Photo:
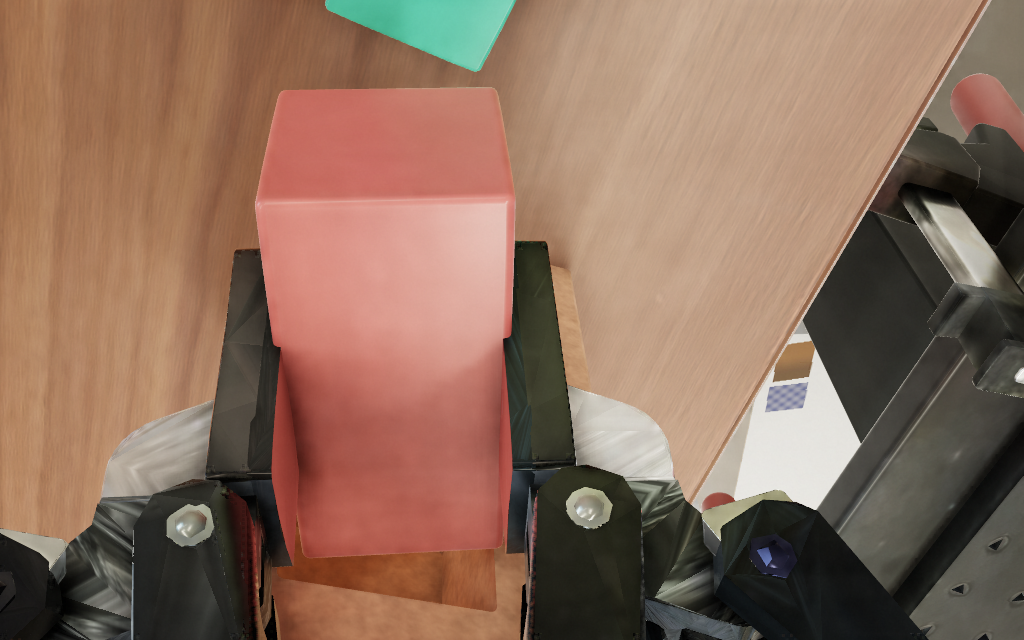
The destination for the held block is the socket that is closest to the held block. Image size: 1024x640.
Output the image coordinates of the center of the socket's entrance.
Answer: [393, 508]
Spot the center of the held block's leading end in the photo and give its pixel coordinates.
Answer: [403, 483]
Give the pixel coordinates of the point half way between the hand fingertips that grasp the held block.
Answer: [397, 286]
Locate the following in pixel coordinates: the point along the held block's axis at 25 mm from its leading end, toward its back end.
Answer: [397, 359]
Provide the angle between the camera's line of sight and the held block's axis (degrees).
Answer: 44.1
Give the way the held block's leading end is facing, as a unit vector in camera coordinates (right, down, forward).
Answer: [-0.03, 0.80, 0.60]
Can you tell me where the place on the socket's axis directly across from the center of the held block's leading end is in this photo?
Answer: [404, 481]
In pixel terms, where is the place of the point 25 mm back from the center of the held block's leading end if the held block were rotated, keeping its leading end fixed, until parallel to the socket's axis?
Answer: [452, 366]
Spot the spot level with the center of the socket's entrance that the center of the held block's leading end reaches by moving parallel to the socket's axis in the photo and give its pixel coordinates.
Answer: [393, 509]
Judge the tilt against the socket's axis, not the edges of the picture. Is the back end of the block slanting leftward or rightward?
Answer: It slants leftward.
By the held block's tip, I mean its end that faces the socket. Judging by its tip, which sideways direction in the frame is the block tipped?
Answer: Right
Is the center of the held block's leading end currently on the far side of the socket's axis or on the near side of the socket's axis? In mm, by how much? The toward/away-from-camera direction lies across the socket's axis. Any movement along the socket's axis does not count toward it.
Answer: 0.4 mm to the near side
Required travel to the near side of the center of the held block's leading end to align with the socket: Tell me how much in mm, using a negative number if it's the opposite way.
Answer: -0.4
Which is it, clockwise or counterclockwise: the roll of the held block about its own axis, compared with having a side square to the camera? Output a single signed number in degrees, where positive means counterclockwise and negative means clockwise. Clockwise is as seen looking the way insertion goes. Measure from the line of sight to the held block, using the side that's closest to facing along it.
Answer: -1.7
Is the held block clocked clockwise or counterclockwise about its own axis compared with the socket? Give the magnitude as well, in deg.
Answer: 1.4° counterclockwise
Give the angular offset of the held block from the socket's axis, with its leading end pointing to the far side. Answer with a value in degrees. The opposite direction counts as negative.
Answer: 3.9
